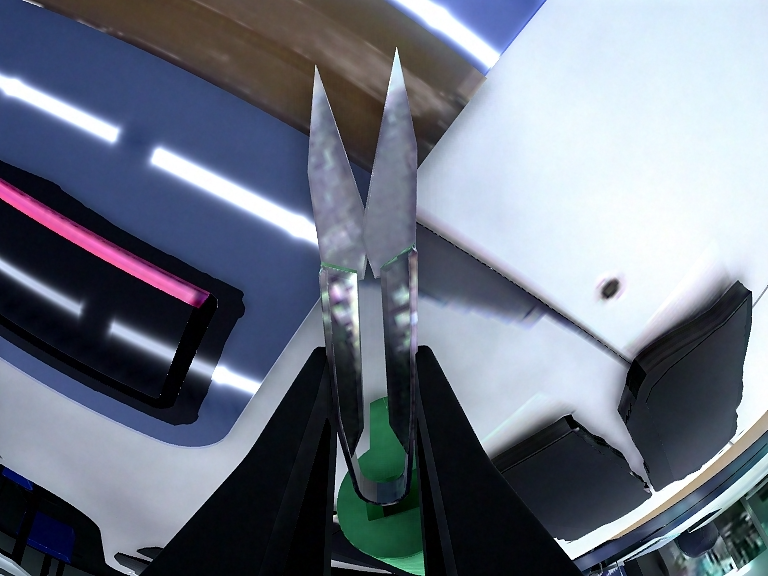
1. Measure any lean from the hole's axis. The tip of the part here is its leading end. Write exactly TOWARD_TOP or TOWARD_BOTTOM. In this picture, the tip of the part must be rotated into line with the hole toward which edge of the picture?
TOWARD_TOP
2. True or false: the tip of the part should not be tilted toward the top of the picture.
False
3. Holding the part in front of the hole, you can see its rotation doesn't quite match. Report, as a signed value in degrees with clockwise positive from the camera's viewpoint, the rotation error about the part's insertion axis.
+5 degrees
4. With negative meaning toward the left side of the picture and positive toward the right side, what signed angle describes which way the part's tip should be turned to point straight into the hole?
+21°
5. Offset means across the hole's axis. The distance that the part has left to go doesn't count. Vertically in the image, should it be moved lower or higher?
Higher
